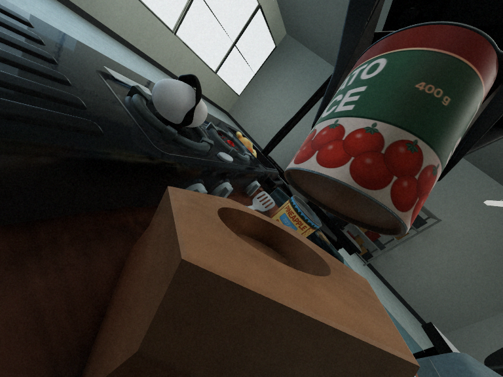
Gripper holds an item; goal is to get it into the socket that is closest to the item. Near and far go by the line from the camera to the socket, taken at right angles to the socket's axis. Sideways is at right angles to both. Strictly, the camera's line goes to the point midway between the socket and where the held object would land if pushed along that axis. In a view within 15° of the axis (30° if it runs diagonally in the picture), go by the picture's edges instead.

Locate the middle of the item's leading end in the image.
x=333, y=202
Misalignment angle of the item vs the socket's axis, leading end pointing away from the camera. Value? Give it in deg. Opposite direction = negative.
-8
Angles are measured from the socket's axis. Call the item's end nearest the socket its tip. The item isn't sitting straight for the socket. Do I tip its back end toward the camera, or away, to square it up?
Toward
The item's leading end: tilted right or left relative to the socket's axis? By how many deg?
Left, 5°
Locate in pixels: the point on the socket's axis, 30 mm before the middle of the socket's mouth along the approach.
x=295, y=187
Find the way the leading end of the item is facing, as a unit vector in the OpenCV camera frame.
[-0.56, 0.83, -0.07]
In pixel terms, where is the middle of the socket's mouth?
x=271, y=234
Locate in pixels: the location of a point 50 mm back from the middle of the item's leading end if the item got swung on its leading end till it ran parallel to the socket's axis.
x=374, y=121
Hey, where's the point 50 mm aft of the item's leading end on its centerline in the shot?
x=378, y=130
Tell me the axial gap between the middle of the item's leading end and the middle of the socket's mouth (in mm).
31.7 mm
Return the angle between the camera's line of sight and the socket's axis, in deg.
77°
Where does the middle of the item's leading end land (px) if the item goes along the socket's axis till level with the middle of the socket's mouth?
x=307, y=252
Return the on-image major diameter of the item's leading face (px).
137 px
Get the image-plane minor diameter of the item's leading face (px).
32 px
